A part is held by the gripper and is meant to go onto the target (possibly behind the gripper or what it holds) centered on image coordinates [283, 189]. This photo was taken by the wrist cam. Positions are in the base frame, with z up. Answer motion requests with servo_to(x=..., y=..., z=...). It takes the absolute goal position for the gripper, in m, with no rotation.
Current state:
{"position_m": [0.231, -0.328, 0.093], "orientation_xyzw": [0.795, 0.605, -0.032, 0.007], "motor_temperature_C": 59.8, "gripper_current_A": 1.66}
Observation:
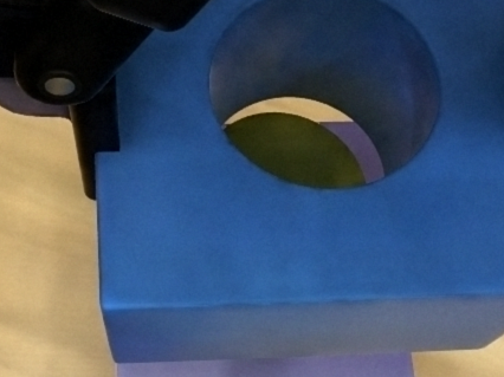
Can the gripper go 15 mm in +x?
servo_to(x=0.246, y=-0.328, z=0.093)
